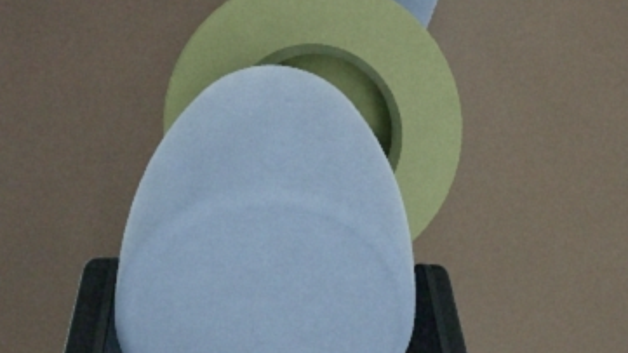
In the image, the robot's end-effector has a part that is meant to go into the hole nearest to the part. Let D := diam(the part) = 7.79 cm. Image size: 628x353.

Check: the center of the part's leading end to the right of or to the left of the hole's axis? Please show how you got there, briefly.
Leading end at (275, 170), hole at (312, 139)
Gap along the axis ≈ 24.2 mm
Pushed straight in, it lands at (282, 162)
Its miss has a component of 30.6 px to the left
Scale that way ≈ 2.27 px/mm
Offset = 30.6 / 2.27 = 13.5 mm
Final answer: Left
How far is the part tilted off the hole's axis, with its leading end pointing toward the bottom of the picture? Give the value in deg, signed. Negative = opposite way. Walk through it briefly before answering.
Leading end at (275, 170)
50 mm back along its center line: (274, 217)
If it were straight, that would be at (253, 193)
The difference has a component of 23.9 px toward the bottom of the picture
At about 3.42 px/mm, that's 23.9 / 3.42 = 7.0 mm
Its back end leans asin(7.0 / 50) = 8° that way, so its leading end points toward the top of the picture
Final answer: -8
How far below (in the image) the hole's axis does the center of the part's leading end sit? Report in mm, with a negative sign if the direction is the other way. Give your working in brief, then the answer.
Leading end at (275, 170), hole at (312, 139)
Gap along the axis ≈ 24.2 mm
Pushed straight in, it lands at (282, 162)
Its miss has a component of 23.6 px toward the bottom of the picture
Scale that way ≈ 2.28 px/mm
Offset = 23.6 / 2.28 = 10.4 mm
Final answer: 10.4
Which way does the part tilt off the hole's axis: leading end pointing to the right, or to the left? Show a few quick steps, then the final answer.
Leading end at (275, 170)
50 mm back along its center line: (274, 217)
If it were straight, that would be at (253, 193)
The difference has a component of 19.1 px to the right
At about 3.49 px/mm, that's 19.1 / 3.49 = 5.5 mm
Its back end leans asin(5.5 / 50) = 6° that way, so its leading end points to the left
Final answer: Left
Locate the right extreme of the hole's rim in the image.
(402, 139)
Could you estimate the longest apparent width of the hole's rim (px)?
183 px
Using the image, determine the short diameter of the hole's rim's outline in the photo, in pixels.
179 px
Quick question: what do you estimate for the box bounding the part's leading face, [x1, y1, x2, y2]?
[172, 65, 372, 259]
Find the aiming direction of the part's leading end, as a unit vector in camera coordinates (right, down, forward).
[-0.11, -0.38, 0.92]
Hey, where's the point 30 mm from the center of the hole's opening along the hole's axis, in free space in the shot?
(308, 144)
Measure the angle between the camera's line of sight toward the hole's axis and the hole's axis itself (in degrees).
5 degrees
